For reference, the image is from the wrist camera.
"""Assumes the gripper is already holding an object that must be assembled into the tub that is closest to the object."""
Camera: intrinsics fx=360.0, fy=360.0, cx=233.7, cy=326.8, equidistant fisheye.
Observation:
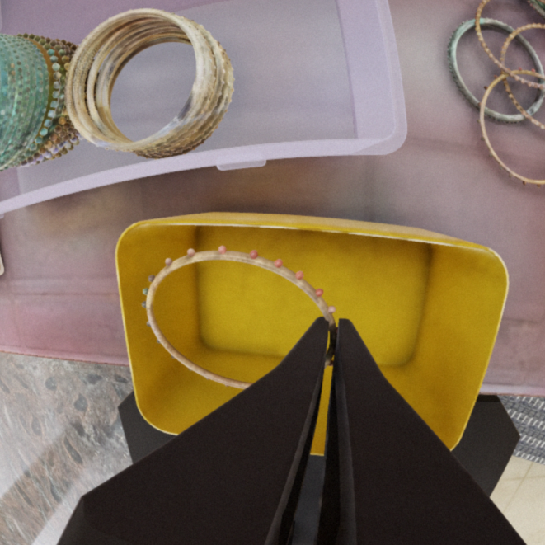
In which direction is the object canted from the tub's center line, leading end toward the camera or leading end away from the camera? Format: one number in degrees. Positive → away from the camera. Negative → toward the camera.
-24
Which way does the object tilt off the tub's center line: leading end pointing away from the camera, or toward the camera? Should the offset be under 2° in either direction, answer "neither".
Toward
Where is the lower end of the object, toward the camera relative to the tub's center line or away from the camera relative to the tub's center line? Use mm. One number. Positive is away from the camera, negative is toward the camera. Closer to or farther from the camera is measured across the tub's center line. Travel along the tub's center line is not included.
-8.4
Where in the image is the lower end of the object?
(238, 329)
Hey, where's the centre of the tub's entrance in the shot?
(304, 356)
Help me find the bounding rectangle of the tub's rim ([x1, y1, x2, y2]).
[117, 225, 511, 460]
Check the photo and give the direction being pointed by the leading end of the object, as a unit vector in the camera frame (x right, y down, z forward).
[0.25, -0.72, 0.64]
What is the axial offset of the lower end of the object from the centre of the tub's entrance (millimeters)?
11.3 mm
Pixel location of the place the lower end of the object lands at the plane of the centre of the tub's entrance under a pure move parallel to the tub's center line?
(246, 314)
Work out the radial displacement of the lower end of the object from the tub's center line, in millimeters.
22.8 mm
